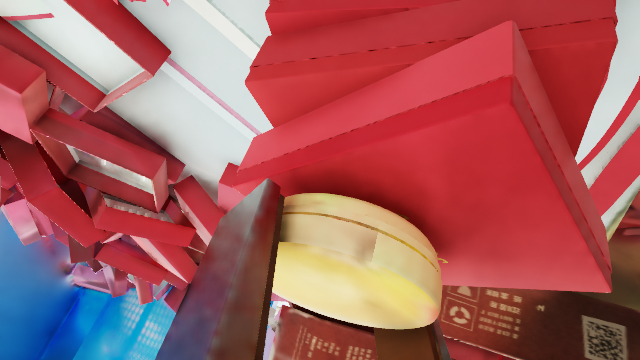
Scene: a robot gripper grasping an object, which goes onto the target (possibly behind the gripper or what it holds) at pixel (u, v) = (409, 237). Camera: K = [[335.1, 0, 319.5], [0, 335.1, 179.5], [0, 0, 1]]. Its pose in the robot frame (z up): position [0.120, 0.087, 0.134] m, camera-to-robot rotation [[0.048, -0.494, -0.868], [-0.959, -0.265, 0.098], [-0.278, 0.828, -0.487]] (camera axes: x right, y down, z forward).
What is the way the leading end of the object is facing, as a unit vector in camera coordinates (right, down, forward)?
[0.28, -0.78, 0.56]
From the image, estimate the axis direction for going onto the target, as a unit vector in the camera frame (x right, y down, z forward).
[0.28, -0.83, 0.49]
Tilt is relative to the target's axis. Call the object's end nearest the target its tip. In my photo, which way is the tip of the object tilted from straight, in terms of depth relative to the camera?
Away from the camera
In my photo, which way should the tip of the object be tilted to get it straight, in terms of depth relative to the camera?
Toward the camera
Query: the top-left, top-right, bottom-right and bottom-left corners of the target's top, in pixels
[228, 187], [512, 101], [614, 295], [375, 282]
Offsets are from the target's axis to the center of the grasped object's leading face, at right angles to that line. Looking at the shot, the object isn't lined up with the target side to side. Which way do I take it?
Right
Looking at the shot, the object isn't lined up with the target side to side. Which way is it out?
Left
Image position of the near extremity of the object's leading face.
[348, 194]
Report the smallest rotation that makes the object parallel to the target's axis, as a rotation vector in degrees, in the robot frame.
[1, -5, 0]
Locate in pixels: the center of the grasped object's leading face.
[346, 242]
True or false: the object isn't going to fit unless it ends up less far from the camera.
False
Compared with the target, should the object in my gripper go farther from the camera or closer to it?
It should go farther from the camera.
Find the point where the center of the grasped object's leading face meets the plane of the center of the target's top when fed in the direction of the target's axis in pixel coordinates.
[351, 222]
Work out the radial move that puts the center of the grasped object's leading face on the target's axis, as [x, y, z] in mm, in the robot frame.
[1.0, -19.3, 0.0]
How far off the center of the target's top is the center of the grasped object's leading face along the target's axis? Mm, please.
7 mm
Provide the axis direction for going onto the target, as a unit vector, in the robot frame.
[0.00, 0.00, -1.00]
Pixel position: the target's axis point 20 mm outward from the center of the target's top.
[399, 298]
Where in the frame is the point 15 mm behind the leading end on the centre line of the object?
[334, 286]
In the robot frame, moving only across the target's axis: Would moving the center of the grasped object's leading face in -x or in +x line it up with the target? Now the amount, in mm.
+x, 1 mm
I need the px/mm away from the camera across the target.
1.2
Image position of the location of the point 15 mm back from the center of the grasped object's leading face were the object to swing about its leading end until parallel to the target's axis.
[334, 288]
